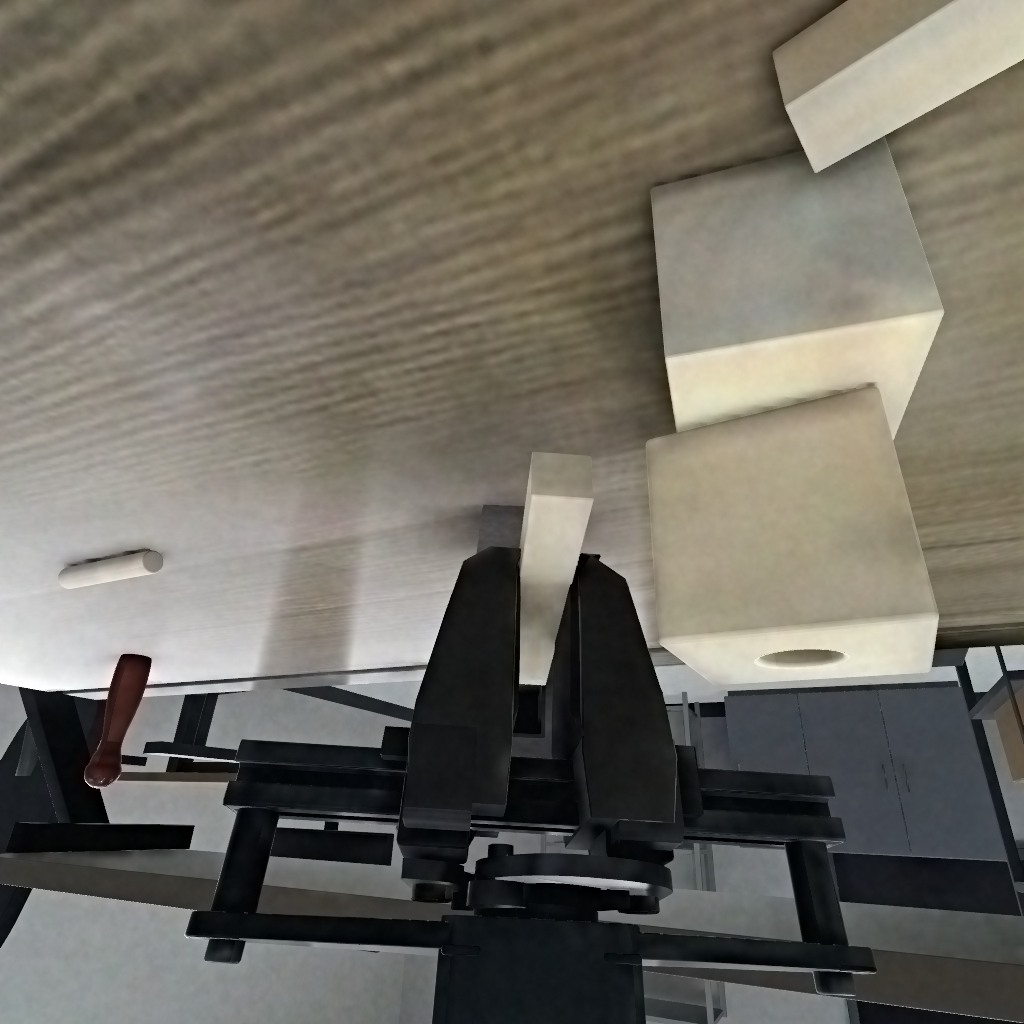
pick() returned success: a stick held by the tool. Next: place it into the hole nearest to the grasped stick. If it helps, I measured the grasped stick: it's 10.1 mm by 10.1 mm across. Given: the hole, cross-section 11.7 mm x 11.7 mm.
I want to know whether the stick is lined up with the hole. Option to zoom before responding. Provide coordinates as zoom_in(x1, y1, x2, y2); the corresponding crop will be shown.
zoom_in(390, 550, 630, 790)
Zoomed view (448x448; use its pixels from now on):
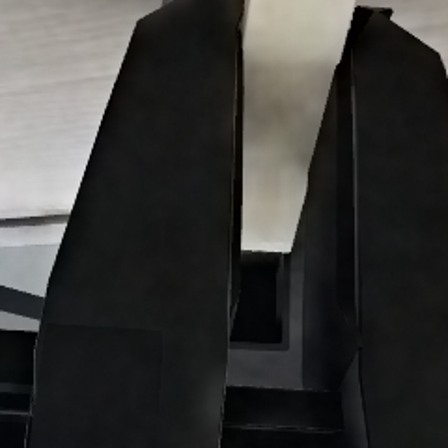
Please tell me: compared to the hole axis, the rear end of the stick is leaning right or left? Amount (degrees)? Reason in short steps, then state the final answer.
Leading end at (253, 215)
30 mm back along its center line: (276, 94)
If it were straight, that would be at (263, 155)
The difference has a component of 13.8 px right
At about 9.0 px/mm, that's 13.8 / 9.0 = 1.5 mm
Its rear end leans asin(1.5 / 30) = 3° that way, so its leading end points left
=> Right, 3 deg
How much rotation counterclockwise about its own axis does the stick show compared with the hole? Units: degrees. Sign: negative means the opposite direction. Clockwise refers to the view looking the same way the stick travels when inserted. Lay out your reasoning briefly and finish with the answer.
Across its leading end, its midline runs from (215, 212) to (290, 217)
Matched to the hole, that would run from (215, 213) to (290, 217)
So it's rolled about 1° clockwise
=> -1
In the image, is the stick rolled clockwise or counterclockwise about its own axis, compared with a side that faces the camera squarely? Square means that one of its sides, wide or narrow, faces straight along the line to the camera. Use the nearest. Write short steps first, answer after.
Across its leading end, its midline runs from (215, 212) to (290, 217)
Square to the camera, that would run from (215, 207) to (290, 223)
So it's rolled about 9° counterclockwise
=> Counterclockwise
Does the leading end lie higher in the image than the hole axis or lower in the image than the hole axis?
Higher
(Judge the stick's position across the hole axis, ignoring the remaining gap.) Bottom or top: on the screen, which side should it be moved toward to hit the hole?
bottom
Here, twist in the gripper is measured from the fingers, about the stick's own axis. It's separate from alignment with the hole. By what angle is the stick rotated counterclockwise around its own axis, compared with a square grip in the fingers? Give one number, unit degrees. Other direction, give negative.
0
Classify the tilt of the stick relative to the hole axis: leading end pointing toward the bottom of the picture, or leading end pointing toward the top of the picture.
Down
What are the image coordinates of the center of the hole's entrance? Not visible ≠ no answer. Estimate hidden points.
(238, 295)
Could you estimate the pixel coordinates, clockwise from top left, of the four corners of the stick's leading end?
(216, 178), (290, 183), (290, 253), (213, 248)
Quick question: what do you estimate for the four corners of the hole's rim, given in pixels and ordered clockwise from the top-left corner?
(196, 248), (283, 252), (282, 343), (192, 340)
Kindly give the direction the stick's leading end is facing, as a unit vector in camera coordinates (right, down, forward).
[-0.07, 0.64, 0.77]
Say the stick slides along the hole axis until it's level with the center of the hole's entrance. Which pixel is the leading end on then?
(251, 223)
